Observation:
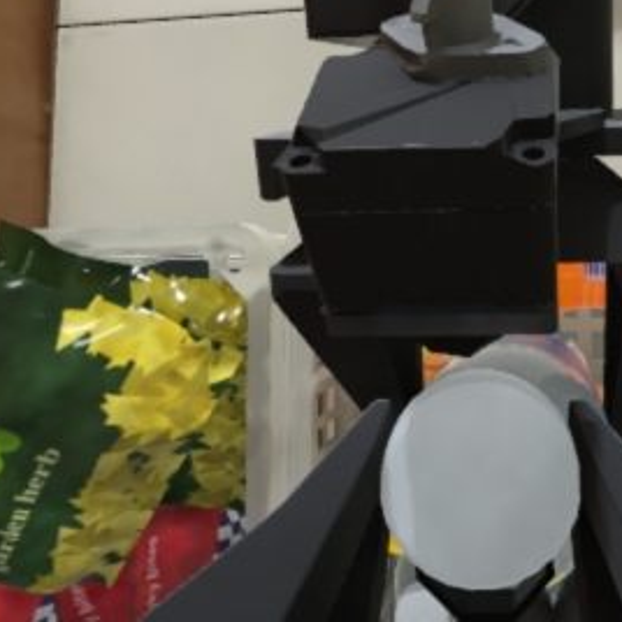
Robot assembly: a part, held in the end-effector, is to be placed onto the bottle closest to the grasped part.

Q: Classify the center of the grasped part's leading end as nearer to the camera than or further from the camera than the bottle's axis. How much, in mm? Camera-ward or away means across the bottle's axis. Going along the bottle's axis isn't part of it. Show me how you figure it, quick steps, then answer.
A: Leading end at (481, 460), bottle at (482, 547)
Gap along the axis ≈ 3.9 mm
Pushed straight on, it lands at (483, 453)
Its miss has a component of 89.4 px nearer to the camera
Scale that way ≈ 6.12 px/mm
Offset = 89.4 / 6.12 = 14.6 mm
Answer: 14.6 mm nearer
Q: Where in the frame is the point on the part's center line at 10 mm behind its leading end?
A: (480, 482)
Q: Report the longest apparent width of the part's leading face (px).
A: 189
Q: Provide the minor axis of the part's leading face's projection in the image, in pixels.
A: 181
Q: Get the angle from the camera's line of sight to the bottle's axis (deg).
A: 23
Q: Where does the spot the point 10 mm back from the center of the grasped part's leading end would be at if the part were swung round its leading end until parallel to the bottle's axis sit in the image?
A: (474, 481)
